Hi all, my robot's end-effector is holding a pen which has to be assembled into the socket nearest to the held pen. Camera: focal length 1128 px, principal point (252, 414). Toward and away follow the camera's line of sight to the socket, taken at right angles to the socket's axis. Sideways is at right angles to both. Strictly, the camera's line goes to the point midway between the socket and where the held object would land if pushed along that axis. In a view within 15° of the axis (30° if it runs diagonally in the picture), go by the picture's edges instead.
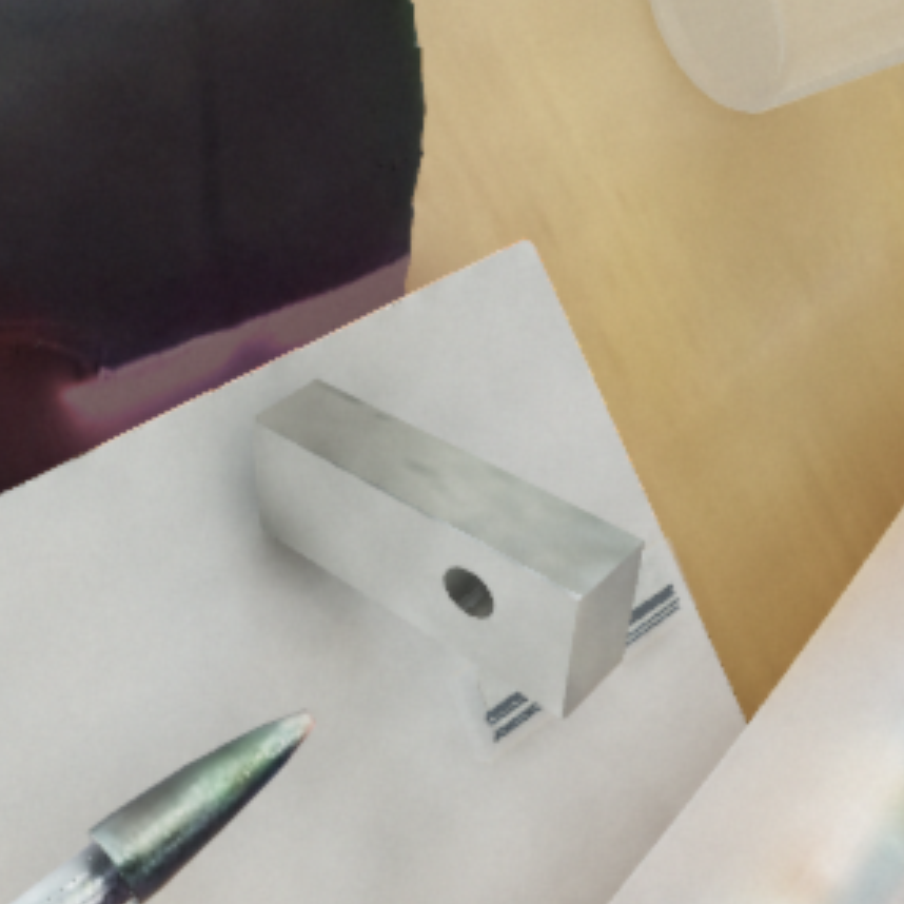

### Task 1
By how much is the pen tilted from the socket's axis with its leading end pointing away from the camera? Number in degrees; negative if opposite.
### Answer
-8
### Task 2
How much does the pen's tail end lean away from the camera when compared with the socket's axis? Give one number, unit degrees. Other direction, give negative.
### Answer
8
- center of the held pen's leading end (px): (309, 716)
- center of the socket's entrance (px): (468, 592)
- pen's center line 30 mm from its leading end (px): (108, 877)
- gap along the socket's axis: 30 mm
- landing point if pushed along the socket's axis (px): (461, 589)
